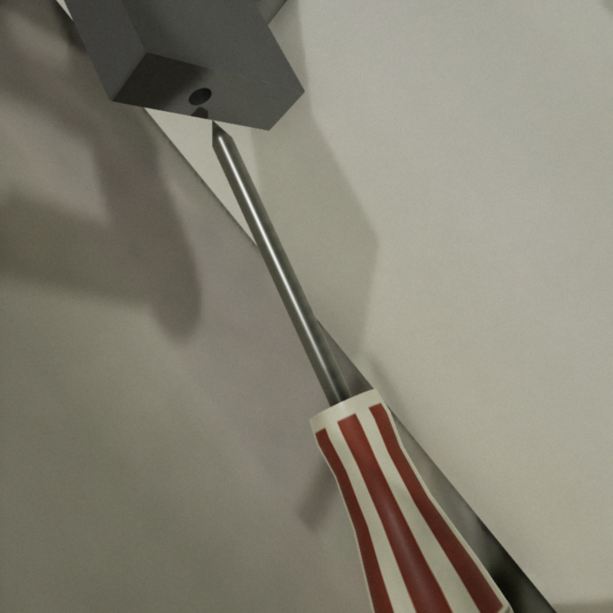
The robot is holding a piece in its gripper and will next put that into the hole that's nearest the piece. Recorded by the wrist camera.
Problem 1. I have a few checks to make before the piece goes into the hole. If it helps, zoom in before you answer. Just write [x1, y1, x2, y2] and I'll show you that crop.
[130, 80, 290, 240]
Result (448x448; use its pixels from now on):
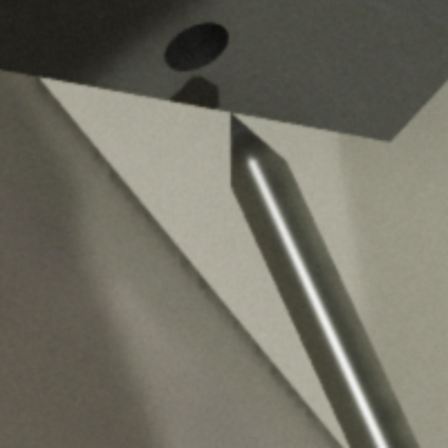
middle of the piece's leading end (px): (230, 111)
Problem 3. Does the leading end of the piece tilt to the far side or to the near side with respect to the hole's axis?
near side
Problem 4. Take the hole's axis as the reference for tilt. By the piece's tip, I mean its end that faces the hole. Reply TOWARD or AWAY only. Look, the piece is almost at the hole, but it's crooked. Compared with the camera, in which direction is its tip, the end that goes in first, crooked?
TOWARD
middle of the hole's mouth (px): (196, 47)
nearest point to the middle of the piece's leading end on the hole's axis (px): (228, 110)
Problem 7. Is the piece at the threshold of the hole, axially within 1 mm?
no
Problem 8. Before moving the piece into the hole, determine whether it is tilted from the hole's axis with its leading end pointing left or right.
right
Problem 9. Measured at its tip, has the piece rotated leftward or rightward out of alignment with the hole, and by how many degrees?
Rightward, 2.2°
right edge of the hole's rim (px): (227, 31)
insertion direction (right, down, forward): [-0.43, -0.85, 0.29]
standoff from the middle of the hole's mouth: 7 mm
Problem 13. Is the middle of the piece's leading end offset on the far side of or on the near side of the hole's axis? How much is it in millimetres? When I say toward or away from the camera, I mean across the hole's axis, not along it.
0 mm
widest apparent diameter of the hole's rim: 69 px
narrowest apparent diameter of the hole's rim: 41 px
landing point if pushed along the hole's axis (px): (198, 48)
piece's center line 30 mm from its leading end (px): (359, 396)
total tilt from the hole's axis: 5.2°
